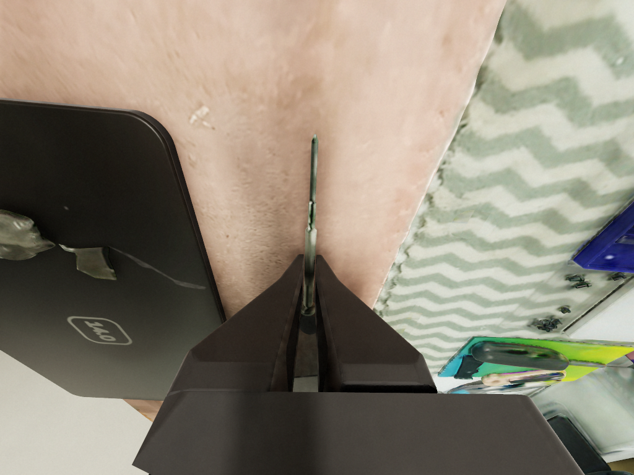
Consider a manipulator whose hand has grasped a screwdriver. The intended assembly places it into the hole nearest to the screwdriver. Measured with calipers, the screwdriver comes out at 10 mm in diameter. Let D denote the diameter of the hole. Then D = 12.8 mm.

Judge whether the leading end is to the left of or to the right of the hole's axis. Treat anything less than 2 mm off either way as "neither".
Left

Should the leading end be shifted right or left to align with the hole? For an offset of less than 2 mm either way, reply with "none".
Right

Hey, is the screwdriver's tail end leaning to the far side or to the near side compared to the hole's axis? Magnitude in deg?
3° to the far side

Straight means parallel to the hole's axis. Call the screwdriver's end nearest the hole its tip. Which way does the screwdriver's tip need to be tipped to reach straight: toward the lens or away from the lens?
Away from the lens, by 3°.

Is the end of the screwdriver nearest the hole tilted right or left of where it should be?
right

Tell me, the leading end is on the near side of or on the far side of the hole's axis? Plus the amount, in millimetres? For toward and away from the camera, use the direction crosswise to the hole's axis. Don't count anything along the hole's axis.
7.6 mm to the far side

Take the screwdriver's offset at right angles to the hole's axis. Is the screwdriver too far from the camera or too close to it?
Too far from the camera, by 7.6 mm.
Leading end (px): [307, 310]
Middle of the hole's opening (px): [309, 324]
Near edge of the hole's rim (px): [306, 333]
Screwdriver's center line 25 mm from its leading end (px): [308, 281]
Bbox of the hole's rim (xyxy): [298, 315, 319, 334]
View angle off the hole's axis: 32°
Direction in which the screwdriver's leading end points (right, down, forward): [-0.05, 0.86, 0.52]
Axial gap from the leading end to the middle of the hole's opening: 2.4 mm
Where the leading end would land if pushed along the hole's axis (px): [307, 312]
